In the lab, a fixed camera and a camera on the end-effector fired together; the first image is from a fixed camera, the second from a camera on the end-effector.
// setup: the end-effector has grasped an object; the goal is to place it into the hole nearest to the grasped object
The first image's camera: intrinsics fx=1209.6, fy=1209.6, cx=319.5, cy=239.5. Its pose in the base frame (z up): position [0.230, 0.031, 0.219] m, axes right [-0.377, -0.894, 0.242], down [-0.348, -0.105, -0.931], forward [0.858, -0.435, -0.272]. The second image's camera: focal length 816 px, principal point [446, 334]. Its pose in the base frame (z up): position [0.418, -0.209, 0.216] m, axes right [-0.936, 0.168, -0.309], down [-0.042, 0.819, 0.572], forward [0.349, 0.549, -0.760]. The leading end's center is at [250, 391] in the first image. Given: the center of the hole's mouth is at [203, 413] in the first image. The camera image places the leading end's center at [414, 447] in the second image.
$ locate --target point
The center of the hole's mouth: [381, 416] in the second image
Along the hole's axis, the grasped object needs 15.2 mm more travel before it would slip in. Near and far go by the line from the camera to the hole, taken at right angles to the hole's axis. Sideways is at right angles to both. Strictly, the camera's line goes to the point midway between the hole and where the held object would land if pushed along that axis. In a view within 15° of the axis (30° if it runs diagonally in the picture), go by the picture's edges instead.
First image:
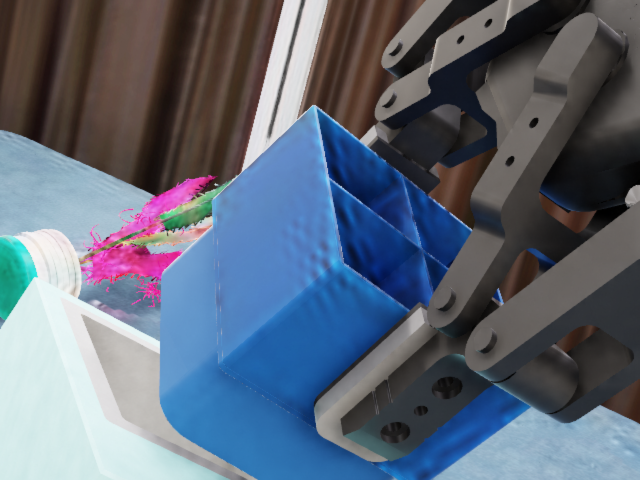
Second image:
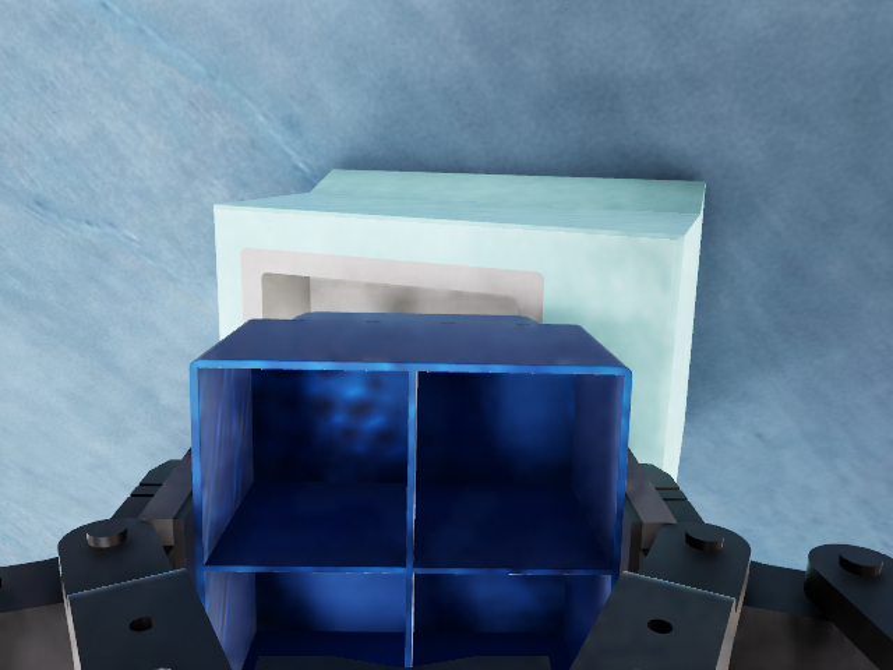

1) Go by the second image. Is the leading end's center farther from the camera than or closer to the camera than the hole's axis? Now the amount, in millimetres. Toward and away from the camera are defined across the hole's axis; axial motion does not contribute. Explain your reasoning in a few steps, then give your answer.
The second image: leading end at [414, 447], hole at [381, 416]
The first image: leading end at [250, 391], hole at [203, 413]
Let g be the gap along the axis, d the offset away from the second image's camera, and s the offset downward in the second image
s ≈ 10.4 mm
In the second image it looks -1.7 mm out along the axis: 0.52 g + 0.85 d - 0.04 s = -1.7
In the first image it looks 11.2 mm out along the axis: 0.97 g + 0.09 d - 0.24 s = 11.2
Solving: g = 15.1 mm, d = -10.8 mm
=> 10.8 mm closer
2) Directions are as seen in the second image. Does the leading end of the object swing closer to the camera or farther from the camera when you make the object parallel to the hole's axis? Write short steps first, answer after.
Leading end at [414, 447]
50 mm back along its center line: [410, 543]
If it were straight, that would be at [298, 552]
The difference has a component of 78.8 px closer to the camera
At about 4.94 px/mm, that's 78.8 / 4.94 = 16.0 mm
Its rear end leans asin(16.0 / 50) = 19° that way, so its leading end points farther from the camera
=> Closer
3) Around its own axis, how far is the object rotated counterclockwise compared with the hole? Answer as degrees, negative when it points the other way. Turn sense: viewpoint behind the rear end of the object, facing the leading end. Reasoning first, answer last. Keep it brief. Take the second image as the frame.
Across its leading end, its midline runs from [278, 445] to [549, 449]
Matched to the hole, that would run from [278, 443] to [549, 450]
So it's rolled about 1° counterclockwise
=> +1
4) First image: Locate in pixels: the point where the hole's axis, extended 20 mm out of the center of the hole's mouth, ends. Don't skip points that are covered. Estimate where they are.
[245, 351]
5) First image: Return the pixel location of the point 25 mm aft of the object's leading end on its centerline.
[319, 333]
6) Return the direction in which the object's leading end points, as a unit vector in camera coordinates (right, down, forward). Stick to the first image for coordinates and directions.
[-0.70, 0.61, 0.38]
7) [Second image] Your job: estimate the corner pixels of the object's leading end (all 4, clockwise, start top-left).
[276, 310], [555, 315], [543, 575], [279, 572]
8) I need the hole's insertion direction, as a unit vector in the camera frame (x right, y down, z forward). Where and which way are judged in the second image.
[0.35, -0.22, 0.91]
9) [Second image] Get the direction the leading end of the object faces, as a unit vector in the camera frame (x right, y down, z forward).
[-0.03, -0.18, 0.98]
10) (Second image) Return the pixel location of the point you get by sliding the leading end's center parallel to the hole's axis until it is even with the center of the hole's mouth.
[439, 425]
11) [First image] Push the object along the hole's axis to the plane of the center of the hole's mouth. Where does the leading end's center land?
[217, 439]
